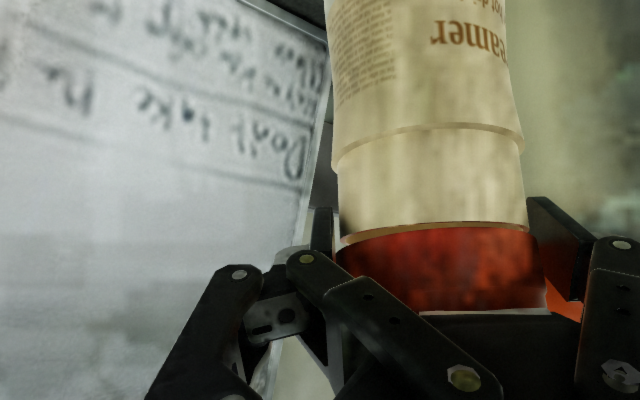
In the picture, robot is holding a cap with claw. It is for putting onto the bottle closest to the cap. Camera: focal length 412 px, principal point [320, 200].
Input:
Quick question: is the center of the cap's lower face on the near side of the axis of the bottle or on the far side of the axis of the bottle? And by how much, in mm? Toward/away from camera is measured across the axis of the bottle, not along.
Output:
Can't tell exactly from this view: somewhere between 2 mm to the far side and 14 mm to the far side. I'd look again from closer, or from another side.

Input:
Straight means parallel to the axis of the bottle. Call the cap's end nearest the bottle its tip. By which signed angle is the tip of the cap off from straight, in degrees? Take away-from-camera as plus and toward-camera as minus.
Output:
+5°

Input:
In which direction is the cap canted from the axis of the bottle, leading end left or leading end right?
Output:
left

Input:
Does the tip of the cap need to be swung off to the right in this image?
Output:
Yes.

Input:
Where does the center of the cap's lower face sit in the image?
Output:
[429, 252]

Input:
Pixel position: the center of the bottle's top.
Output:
[428, 238]

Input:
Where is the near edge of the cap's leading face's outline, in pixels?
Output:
[427, 228]

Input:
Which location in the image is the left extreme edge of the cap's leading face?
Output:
[334, 260]

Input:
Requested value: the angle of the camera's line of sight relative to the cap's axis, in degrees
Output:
79

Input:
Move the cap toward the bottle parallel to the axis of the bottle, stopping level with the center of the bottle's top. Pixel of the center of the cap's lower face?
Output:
[428, 239]

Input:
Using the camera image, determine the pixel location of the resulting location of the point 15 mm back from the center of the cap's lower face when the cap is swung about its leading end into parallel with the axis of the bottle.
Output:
[433, 292]
